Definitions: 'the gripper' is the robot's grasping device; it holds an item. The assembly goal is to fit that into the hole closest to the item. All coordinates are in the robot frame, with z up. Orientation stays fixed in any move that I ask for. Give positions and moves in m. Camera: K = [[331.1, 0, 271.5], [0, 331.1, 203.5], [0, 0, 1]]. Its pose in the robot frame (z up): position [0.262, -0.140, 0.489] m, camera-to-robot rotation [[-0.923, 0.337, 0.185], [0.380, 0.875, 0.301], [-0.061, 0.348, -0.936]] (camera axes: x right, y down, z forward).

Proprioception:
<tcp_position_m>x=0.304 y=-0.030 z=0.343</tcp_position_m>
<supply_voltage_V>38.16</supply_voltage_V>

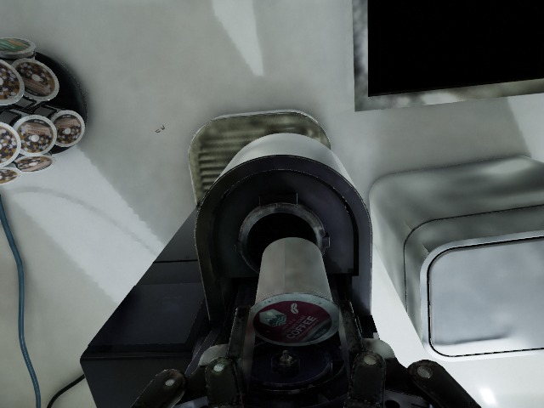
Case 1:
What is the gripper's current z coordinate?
0.343 m
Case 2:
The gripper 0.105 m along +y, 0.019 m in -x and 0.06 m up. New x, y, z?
x=0.285 y=0.075 z=0.403
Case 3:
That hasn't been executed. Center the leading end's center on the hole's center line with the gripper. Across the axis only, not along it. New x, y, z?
x=0.309 y=-0.036 z=0.343
